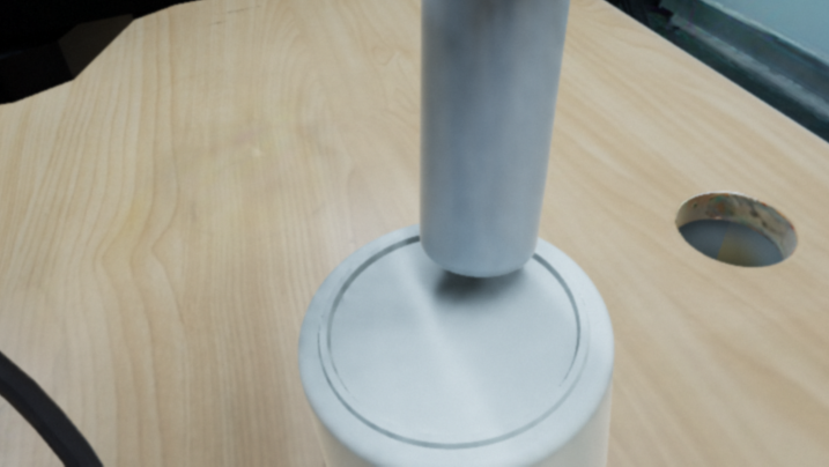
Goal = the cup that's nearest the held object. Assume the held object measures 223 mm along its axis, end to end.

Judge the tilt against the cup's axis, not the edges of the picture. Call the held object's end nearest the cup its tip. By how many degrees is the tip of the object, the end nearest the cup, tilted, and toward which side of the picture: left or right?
5.3° to the left

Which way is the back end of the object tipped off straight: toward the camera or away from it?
The back end is tipped away from the camera.

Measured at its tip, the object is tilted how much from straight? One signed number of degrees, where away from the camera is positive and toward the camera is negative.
-9.2°

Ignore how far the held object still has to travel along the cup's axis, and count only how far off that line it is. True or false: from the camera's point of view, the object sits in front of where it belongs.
False

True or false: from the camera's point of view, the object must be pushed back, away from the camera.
False

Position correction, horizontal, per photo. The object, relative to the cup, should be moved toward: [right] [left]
Left

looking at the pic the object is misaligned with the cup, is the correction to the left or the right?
to the left

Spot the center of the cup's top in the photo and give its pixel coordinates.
[451, 321]

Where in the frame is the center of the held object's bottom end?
[477, 244]

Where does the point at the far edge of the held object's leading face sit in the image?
[473, 213]

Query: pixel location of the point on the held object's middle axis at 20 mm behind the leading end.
[483, 158]

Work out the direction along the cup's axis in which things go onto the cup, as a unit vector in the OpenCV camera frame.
[0.10, 0.74, 0.66]

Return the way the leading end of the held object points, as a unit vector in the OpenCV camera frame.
[0.00, 0.84, 0.54]

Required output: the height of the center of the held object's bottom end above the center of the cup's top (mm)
11

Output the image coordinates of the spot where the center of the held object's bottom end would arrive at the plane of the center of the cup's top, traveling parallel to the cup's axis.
[478, 278]

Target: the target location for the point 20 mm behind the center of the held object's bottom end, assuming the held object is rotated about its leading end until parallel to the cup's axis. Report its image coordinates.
[474, 168]
